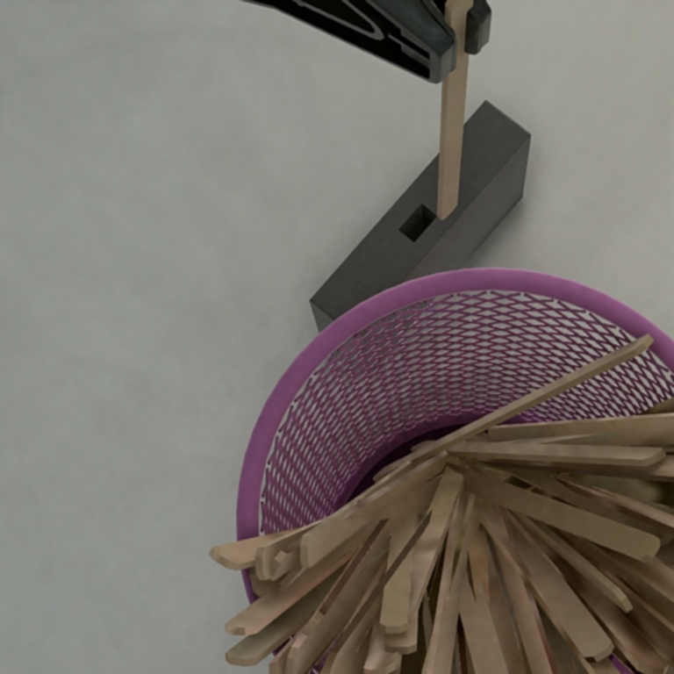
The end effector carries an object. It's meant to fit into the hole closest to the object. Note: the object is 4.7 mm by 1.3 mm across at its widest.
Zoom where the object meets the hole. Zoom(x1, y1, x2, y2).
zoom(360, 130, 560, 330)
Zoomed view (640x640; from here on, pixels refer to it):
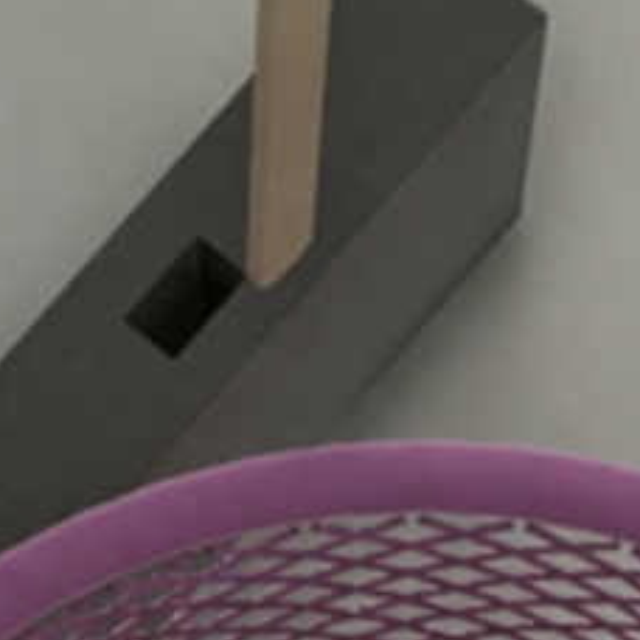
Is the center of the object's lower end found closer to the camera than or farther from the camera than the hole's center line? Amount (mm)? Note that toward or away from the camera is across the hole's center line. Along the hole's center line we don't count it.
5.9 mm closer
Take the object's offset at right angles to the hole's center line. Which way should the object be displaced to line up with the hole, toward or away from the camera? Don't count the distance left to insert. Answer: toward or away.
away
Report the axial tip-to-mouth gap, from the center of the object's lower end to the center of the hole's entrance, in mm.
24.4
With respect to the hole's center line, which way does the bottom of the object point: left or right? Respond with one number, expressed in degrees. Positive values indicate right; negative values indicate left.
-1
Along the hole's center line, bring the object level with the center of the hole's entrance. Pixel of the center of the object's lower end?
(278, 376)
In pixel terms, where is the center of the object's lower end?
(278, 263)
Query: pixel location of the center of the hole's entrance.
(185, 297)
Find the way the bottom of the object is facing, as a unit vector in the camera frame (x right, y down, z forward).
[0.05, 0.21, 0.98]
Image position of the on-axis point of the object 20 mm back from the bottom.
(284, 169)
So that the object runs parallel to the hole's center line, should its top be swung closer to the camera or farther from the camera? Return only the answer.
farther
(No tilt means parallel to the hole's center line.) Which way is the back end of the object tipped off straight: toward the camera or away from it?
The back end is tipped toward the camera.
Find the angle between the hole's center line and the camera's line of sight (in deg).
18
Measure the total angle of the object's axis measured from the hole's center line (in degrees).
2
